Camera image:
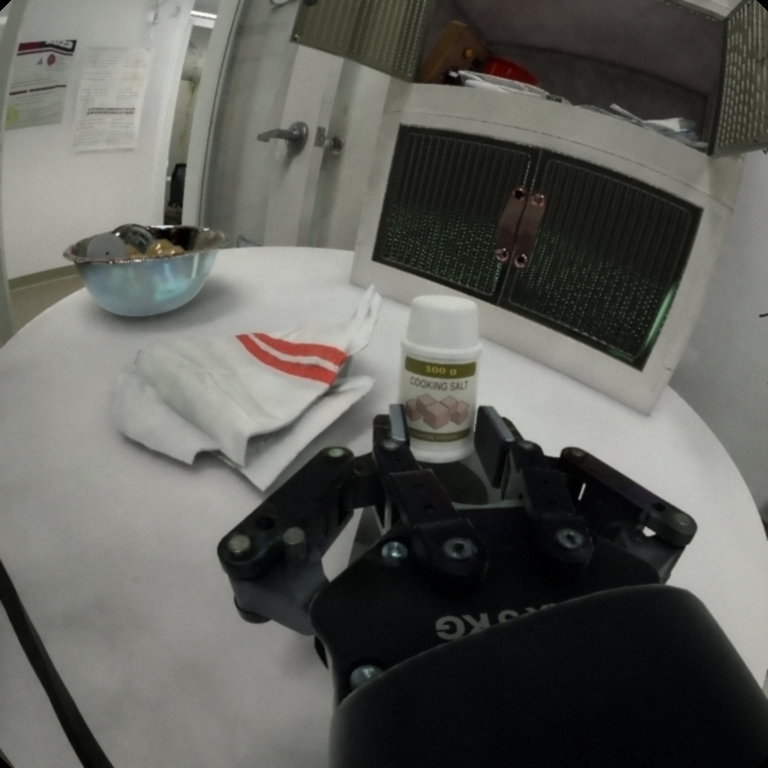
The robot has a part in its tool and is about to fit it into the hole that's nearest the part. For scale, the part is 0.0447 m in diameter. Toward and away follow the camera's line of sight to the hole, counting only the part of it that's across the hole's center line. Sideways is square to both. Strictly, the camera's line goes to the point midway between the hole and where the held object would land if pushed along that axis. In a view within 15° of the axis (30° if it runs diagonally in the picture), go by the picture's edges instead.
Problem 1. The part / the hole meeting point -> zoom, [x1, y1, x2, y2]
[230, 210, 580, 560]
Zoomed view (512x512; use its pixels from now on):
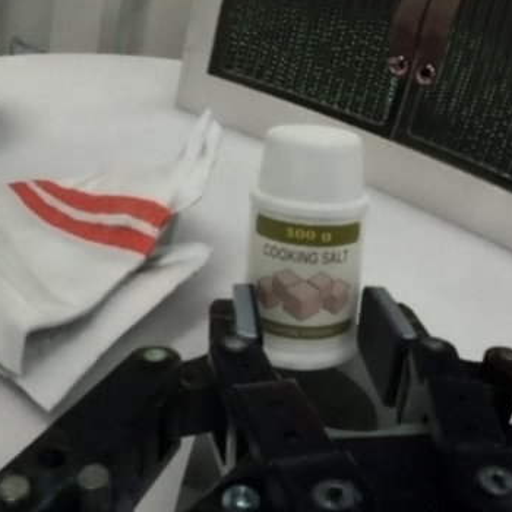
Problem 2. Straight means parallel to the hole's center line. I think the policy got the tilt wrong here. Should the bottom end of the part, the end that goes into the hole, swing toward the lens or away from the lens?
away
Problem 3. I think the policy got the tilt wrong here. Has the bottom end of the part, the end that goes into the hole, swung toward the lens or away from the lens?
toward
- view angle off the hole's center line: 47 deg
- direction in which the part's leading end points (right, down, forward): [-0.04, 0.93, 0.36]
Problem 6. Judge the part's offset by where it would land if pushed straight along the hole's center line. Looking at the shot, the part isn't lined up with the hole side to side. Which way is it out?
Left
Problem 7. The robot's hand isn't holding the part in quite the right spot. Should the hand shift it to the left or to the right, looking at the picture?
It should shift it to the right.
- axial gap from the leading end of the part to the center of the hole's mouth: 18 mm
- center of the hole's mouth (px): (312, 406)
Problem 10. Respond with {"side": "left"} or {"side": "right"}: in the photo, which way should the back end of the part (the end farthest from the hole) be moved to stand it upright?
{"side": "right"}
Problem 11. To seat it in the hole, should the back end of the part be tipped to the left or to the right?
right
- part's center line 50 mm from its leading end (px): (309, 194)
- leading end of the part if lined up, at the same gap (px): (328, 368)
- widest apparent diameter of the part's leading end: 130 px
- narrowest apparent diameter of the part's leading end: 63 px
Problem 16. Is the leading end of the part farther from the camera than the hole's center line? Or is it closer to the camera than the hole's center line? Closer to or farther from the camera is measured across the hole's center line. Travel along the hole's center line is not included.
farther
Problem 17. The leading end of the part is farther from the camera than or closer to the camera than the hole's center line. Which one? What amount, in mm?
farther, 10 mm
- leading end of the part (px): (295, 336)
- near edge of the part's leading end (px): (278, 369)
